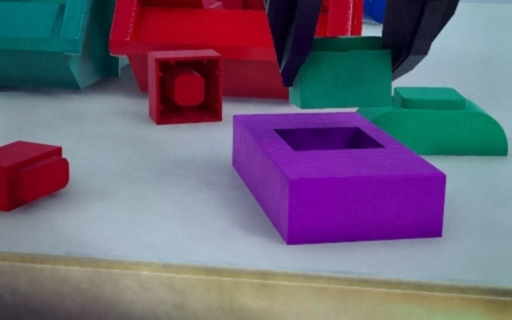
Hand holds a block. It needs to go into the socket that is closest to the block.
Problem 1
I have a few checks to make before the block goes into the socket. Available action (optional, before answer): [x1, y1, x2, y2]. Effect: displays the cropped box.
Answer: [230, 30, 460, 260]
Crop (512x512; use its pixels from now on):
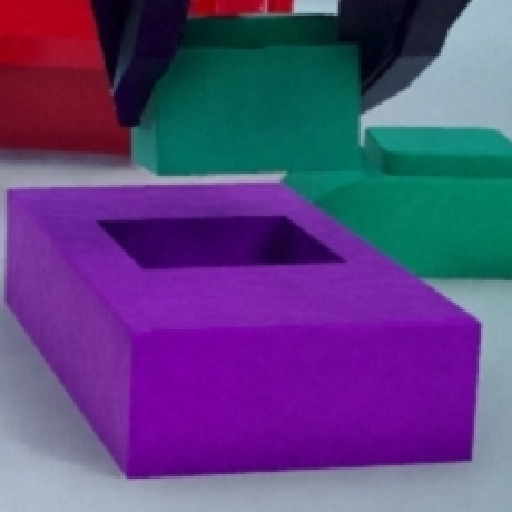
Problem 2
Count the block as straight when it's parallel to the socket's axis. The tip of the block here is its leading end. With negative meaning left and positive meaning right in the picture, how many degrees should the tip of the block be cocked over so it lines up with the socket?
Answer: -3°
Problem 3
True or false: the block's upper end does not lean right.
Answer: true
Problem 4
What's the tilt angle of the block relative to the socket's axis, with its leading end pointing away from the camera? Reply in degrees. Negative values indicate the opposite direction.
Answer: -7
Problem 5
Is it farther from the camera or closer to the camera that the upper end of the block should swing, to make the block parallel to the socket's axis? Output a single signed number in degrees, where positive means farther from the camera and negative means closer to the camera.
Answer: -7
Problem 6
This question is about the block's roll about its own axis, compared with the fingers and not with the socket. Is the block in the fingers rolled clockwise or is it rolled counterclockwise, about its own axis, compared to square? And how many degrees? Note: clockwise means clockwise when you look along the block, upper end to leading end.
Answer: 6 degrees clockwise
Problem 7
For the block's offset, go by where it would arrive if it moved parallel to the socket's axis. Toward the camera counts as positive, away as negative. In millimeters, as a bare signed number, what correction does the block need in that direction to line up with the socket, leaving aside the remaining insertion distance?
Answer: 6.2
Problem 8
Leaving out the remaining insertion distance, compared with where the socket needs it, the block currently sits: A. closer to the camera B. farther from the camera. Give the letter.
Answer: B
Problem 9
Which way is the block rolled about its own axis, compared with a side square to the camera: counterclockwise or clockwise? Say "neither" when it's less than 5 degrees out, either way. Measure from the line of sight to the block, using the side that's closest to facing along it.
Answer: counterclockwise
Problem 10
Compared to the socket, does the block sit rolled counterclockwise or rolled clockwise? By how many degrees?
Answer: 6 degrees clockwise
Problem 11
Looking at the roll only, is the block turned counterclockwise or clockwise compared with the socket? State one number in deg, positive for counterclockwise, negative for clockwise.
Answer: -6
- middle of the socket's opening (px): (217, 240)
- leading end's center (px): (241, 165)
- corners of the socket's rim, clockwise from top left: (95, 220), (284, 215), (348, 262), (142, 269)
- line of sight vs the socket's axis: 76 degrees
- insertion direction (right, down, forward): [-0.02, 0.97, 0.26]
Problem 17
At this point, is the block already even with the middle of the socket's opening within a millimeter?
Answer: no
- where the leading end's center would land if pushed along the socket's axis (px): (238, 232)
